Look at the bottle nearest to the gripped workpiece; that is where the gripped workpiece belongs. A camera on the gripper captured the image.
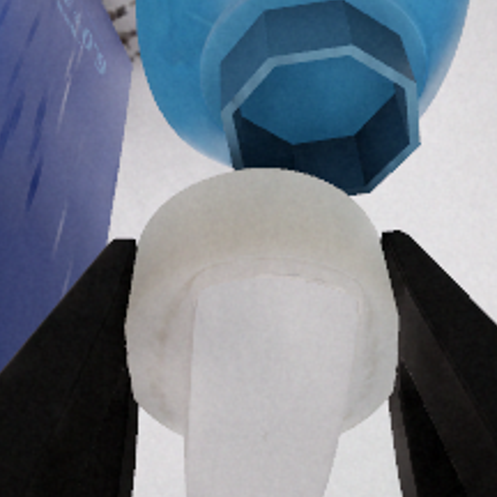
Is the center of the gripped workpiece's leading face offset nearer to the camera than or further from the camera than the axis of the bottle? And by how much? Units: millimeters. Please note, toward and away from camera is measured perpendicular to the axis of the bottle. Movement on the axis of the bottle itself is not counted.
further, 13.8 mm
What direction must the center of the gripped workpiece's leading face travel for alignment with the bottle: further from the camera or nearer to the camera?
nearer
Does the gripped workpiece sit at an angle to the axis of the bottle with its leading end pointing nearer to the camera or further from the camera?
further
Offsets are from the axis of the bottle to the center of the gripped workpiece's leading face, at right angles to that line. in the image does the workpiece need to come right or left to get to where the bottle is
right
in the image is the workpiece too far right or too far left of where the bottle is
too far left
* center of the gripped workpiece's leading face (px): (258,266)
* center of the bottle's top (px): (322,129)
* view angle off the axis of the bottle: 41°
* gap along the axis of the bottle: 9.0 mm
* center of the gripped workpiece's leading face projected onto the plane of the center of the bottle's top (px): (255,214)
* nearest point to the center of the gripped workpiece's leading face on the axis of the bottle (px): (331,178)
